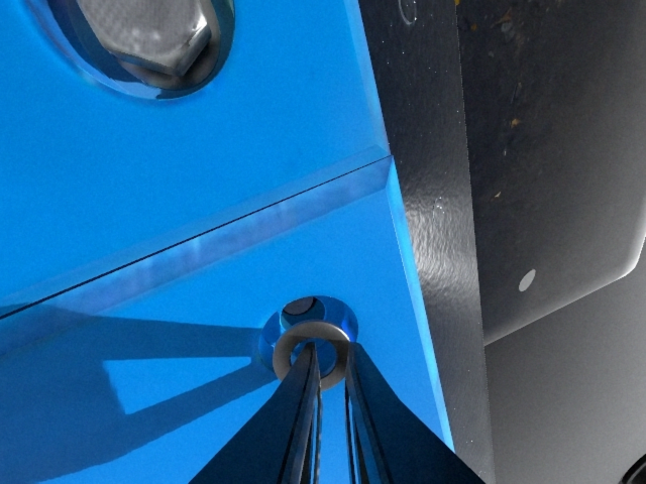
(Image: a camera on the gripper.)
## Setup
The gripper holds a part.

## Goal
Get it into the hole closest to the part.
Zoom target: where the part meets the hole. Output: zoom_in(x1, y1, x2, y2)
zoom_in(220, 260, 400, 440)
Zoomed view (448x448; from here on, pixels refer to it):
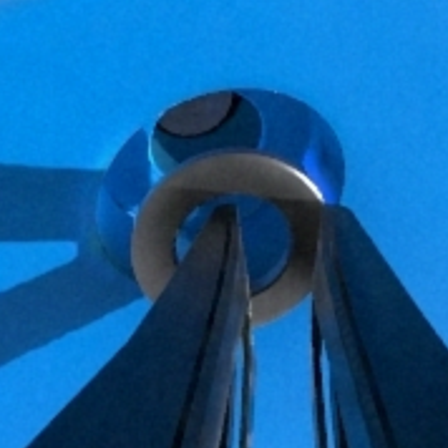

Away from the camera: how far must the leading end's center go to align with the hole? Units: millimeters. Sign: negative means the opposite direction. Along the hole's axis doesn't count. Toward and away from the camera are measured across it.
-2

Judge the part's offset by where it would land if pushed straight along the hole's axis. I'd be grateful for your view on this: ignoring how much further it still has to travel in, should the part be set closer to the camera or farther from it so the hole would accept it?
closer

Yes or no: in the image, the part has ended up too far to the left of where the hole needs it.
Yes

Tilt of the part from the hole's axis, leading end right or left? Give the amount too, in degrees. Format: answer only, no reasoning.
Right, 6°

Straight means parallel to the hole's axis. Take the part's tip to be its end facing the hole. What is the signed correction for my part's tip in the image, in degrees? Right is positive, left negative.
-6°

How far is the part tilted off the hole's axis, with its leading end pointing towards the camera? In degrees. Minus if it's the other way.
-10

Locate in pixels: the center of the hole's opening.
(226, 199)

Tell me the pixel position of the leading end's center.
(232, 236)

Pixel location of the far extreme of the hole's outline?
(252, 285)

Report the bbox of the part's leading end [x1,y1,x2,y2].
[132, 145, 328, 321]

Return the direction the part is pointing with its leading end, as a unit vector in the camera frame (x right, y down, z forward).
[-0.11, -0.20, 0.97]

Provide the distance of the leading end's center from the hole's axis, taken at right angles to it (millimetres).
2 mm
